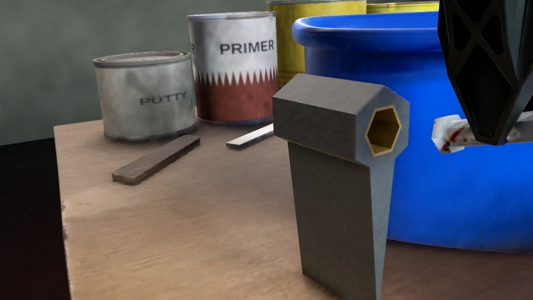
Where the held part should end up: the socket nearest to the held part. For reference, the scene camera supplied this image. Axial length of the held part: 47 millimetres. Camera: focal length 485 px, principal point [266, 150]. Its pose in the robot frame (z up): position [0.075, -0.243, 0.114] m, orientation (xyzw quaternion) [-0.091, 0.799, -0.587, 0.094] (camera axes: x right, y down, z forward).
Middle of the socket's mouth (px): [383, 130]
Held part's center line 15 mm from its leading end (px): [491, 130]
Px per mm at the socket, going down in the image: 3.1
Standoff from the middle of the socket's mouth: 21.6 mm
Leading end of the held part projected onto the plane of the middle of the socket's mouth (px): [385, 122]
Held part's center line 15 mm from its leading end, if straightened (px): [492, 145]
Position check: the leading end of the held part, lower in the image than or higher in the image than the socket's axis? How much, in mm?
2.8 mm higher
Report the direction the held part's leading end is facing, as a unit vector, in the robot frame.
[0.73, -0.63, -0.27]
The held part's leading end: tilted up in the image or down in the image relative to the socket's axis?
Down
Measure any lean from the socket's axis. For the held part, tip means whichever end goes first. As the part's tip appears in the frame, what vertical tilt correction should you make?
Tip tilted up
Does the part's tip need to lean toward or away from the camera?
It needs to lean toward the camera.
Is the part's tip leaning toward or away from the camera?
It's leaning away from the camera.
